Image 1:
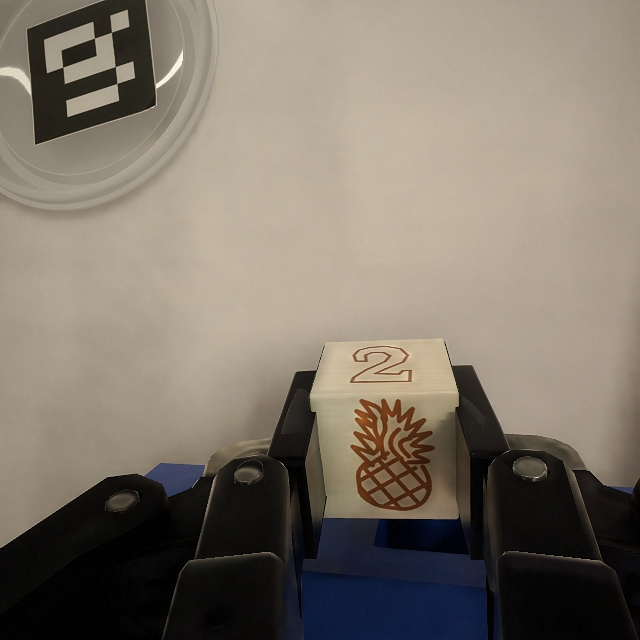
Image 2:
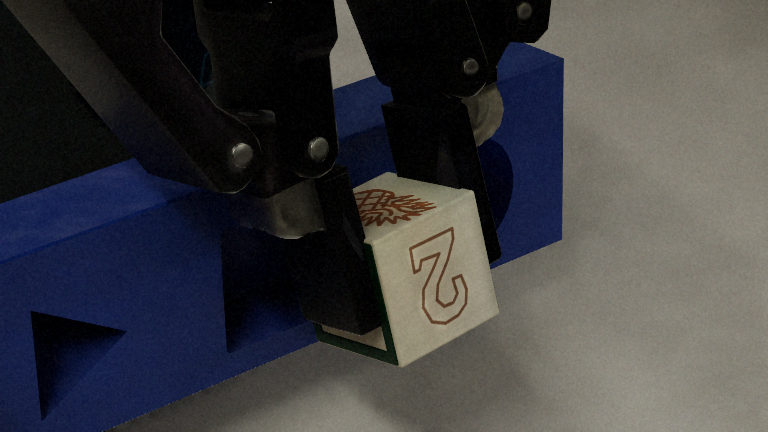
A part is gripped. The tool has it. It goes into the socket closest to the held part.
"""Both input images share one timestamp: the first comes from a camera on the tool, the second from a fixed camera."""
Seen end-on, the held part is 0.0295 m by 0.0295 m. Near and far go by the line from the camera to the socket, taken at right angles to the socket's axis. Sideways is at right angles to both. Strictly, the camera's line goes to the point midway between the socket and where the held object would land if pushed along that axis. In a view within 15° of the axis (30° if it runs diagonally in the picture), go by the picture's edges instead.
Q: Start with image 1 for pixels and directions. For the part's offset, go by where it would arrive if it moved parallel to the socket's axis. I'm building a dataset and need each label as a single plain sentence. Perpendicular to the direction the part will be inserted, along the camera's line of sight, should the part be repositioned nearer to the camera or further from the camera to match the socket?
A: It should be repositioned further from the camera.
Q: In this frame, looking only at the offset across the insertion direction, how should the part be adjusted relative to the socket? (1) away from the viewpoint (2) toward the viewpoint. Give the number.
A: 1
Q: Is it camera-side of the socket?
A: Yes.
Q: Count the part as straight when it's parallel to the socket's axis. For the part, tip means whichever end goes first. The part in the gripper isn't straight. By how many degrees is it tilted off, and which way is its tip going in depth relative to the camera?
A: 10°, tip away from the camera
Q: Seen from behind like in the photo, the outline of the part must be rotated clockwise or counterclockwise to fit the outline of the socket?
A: clockwise
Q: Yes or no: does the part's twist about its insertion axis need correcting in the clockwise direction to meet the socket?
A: Yes
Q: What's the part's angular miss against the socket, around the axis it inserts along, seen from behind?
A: 5 degrees counterclockwise
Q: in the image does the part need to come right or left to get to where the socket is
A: right
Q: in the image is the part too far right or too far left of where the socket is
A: too far left
